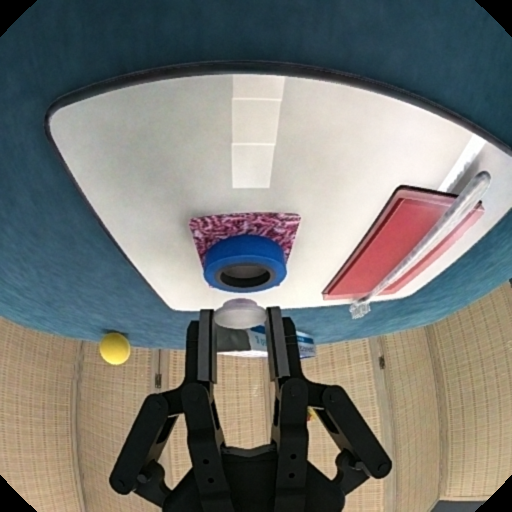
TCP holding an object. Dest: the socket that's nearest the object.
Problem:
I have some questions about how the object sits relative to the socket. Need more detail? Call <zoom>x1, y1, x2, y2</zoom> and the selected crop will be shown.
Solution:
<zoom>170, 240, 290, 360</zoom>
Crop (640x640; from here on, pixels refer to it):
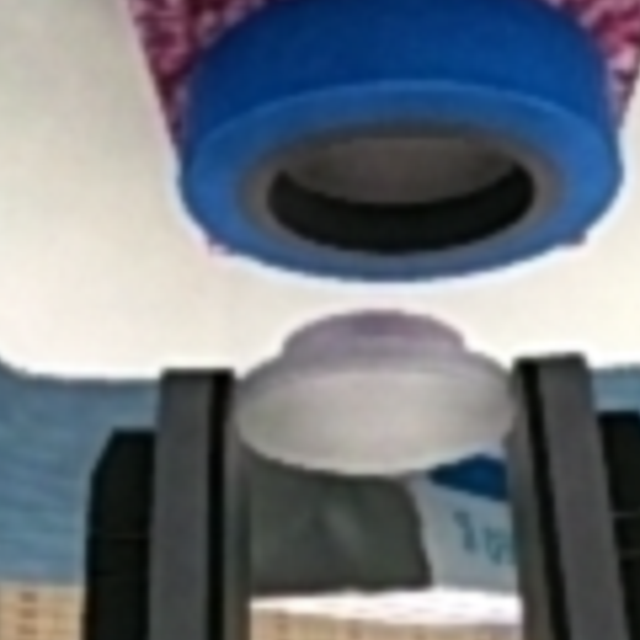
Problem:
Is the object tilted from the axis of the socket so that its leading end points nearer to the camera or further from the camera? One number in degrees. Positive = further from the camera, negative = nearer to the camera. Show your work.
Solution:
Leading end at (373, 351)
10 mm back along its center line: (377, 441)
If it were straight, that would be at (376, 444)
The difference has a component of 2.5 px nearer to the camera
At about 2.47 px/mm, that's 2.5 / 2.47 = 1.0 mm
Its tail end leans asin(1.0 / 10) = 6° that way, so its leading end points further from the camera
Answer: 6
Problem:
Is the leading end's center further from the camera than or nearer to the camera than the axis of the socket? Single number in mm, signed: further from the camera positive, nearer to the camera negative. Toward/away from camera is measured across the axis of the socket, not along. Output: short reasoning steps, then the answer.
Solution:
Leading end at (373, 351), socket at (401, 201)
Gap along the axis ≈ 18.8 mm
Pushed straight in, it lands at (369, 189)
Its miss has a component of 12.2 px nearer to the camera
Scale that way ≈ 3.93 px/mm
Offset = 12.2 / 3.93 = 3.1 mm
Answer: -3.1
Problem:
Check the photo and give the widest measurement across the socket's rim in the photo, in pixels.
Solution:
270
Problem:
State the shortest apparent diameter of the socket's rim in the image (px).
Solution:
117
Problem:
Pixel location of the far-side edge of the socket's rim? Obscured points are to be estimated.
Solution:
(401, 254)
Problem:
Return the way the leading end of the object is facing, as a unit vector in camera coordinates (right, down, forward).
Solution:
[-0.07, -0.80, 0.60]
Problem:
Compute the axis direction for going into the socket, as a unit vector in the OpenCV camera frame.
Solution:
[-0.05, -0.86, 0.51]
